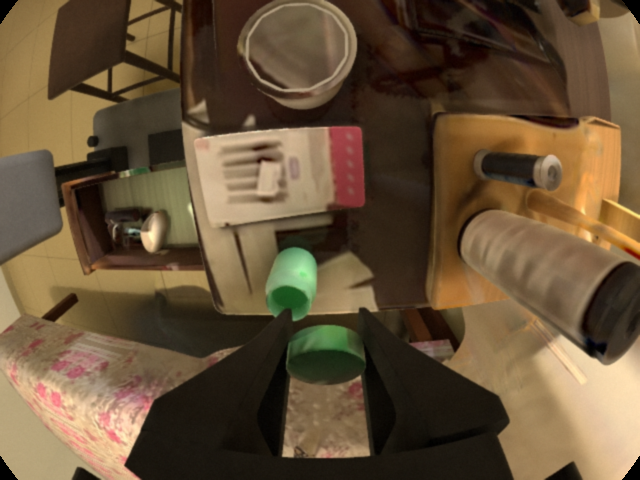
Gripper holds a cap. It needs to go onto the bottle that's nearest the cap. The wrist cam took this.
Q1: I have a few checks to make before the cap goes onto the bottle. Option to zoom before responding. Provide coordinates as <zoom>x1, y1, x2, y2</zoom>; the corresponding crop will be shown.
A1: <zoom>220, 220, 430, 430</zoom>
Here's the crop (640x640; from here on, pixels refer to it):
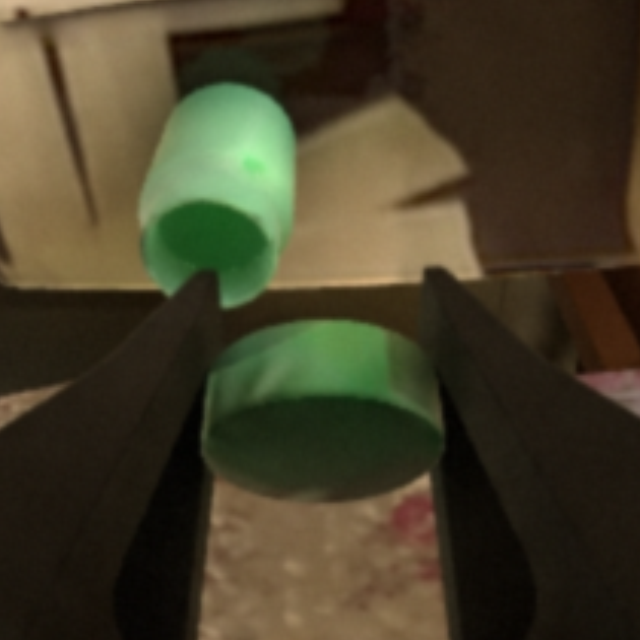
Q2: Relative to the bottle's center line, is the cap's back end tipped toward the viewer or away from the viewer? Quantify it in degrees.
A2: Away, 14 deg
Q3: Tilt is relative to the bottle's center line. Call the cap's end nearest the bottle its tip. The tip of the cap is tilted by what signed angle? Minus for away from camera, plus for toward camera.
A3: +14°
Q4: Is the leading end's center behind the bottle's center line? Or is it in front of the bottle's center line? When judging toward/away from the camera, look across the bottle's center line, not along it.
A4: In front
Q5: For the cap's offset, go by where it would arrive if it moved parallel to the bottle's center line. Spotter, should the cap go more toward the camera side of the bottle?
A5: No
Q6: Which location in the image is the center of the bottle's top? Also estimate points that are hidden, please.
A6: [208, 256]
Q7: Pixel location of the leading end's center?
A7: [321, 384]
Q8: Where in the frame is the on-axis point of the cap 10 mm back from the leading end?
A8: [323, 451]
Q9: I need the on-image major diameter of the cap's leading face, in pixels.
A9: 227 px
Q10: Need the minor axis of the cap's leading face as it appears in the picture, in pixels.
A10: 120 px
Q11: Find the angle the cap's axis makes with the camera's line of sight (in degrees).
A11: 58 deg
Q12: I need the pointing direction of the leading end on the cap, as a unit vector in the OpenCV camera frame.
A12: [0.00, -0.57, 0.82]
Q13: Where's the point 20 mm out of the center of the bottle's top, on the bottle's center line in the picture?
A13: [195, 326]
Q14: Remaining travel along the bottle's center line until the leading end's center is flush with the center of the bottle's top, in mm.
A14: 41 mm
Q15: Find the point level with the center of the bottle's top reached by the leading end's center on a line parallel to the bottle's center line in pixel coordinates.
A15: [317, 220]
